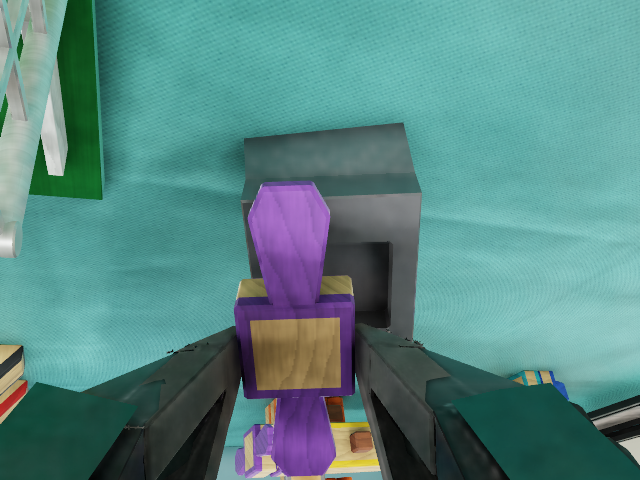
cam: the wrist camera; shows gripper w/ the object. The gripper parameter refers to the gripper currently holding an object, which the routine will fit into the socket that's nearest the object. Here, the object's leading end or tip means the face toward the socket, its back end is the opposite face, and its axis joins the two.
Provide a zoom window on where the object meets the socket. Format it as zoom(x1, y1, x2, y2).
zoom(150, 130, 460, 440)
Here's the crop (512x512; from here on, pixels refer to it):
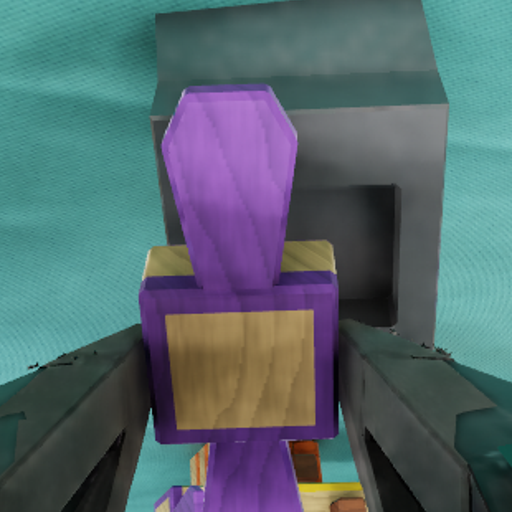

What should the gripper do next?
Tilt the object's back end 6° away from the camera, pivoting on its leading end. Shift the object 12.3 mm right and 1.9 mm away from the camera. Then push it straight in.

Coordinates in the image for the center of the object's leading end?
[244, 316]

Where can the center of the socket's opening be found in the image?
[309, 262]

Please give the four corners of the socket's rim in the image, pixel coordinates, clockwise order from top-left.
[213, 191], [401, 183], [397, 326], [227, 333]

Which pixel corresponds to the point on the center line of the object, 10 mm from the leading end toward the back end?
[243, 350]

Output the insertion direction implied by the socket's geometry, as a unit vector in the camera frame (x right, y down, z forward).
[-0.01, -0.54, 0.84]

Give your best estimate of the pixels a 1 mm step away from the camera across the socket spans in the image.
4.1

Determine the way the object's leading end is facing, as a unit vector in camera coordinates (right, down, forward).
[-0.02, -0.44, 0.90]

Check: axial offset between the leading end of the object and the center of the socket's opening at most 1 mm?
no

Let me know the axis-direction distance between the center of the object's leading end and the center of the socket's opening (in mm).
18.1

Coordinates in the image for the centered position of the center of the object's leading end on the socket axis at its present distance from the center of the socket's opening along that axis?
[313, 323]

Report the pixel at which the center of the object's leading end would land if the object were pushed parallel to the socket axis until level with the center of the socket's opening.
[247, 255]
